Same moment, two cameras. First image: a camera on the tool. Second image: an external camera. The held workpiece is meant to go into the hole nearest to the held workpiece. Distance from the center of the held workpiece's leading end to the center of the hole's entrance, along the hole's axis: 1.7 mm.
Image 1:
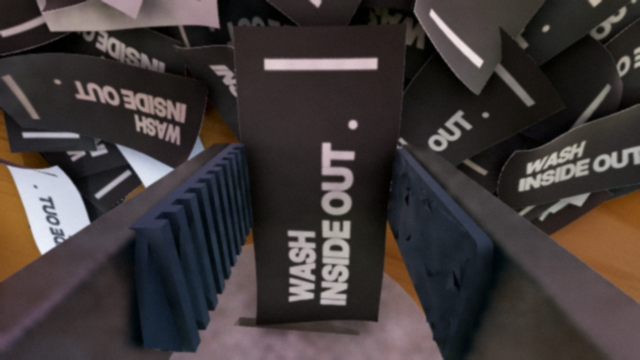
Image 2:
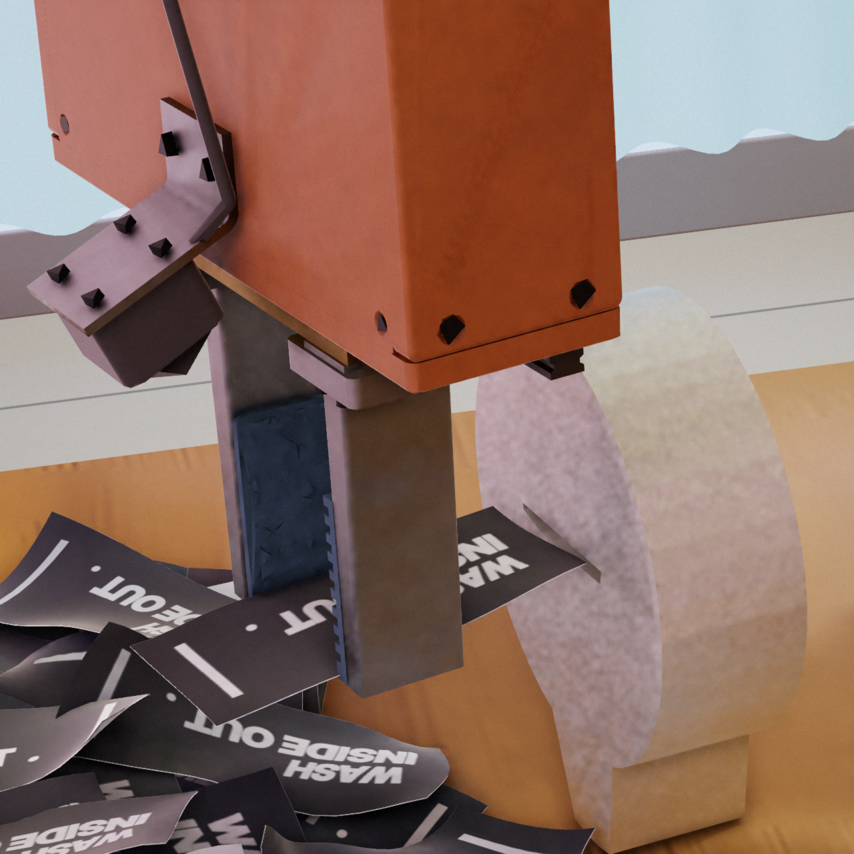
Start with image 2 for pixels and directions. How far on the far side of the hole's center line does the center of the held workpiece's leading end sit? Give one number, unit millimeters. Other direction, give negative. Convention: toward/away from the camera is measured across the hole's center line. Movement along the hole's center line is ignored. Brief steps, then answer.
Image 2: leading end at (542, 536), hole at (561, 544)
Image 1: leading end at (317, 323), hole at (298, 325)
Let g be the gap along the axis, d the offset away from image 2's camera, and s the offset downward in image 2
s ≈ -2.5 mm
In image 2 it looks 3.5 mm out along the axis: 0.94 g + 0.33 d = 3.5
In image 1 it looks 6.1 mm across the axis (right is positive): 0.87 d - 0.5 s = 6.1
Solving: g = 1.8 mm, d = 5.6 mm
Answer: 5.6
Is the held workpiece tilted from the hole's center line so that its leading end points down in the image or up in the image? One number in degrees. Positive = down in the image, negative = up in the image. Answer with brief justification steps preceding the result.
Leading end at (542, 536)
50 mm back along its center line: (334, 621)
If it were straight, that would be at (318, 592)
The difference has a component of 31.6 px down in the image
At about 4.9 px/mm, that's 31.6 / 4.9 = 6.4 mm
Its rear end leans asin(6.4 / 50) = 7° that way, so its leading end points up in the image
Answer: -7
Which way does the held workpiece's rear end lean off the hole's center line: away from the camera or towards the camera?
towards
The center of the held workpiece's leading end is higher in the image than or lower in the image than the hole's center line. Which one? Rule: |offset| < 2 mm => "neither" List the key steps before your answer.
Leading end at (542, 536), hole at (561, 544)
Gap along the axis ≈ 1.7 mm
Pushed straight in, it lands at (550, 534)
Its miss has a component of 12.1 px up in the image
Scale that way ≈ 4.8 px/mm
Offset = 12.1 / 4.8 = 2.5 mm
Answer: higher
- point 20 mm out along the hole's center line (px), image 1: (305, 278)
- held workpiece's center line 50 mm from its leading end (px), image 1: (317, 178)
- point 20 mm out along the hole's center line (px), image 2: (472, 566)
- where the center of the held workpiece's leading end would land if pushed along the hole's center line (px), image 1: (316, 326)
